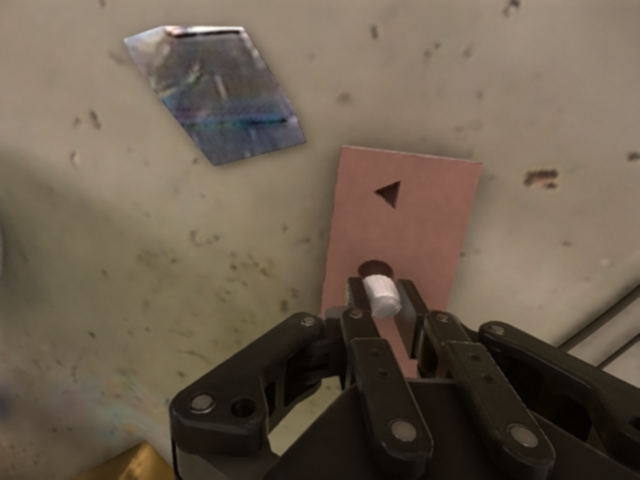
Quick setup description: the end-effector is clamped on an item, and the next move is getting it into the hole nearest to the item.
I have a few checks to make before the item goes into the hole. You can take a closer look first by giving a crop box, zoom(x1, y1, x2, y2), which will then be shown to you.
zoom(320, 230, 420, 330)
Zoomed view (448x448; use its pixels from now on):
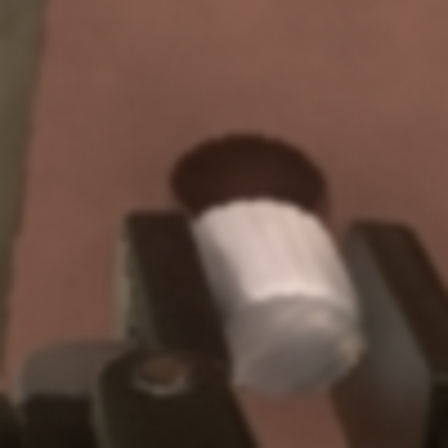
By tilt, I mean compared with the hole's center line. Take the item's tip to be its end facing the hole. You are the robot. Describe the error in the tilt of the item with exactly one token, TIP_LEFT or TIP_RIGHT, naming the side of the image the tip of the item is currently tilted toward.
TIP_LEFT
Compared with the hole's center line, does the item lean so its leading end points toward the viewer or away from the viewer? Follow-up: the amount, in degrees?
Toward, 8.3°
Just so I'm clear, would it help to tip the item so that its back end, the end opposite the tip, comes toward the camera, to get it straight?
Yes
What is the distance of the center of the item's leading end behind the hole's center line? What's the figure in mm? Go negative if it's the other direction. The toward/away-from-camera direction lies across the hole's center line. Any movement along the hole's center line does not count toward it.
0
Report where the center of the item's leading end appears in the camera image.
[252, 261]
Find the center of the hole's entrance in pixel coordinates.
[248, 201]
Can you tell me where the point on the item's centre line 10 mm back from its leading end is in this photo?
[273, 312]
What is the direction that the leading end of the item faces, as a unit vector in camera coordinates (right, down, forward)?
[-0.07, -0.41, 0.91]
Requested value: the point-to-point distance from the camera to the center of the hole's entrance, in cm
19.3 cm
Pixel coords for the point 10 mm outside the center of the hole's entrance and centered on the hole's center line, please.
[250, 234]
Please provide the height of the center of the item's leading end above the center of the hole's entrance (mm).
18 mm
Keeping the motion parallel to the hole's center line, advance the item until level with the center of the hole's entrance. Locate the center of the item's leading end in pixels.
[247, 198]
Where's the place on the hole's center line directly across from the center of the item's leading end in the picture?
[252, 264]
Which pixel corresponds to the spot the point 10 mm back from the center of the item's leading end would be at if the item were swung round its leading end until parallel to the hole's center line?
[254, 301]
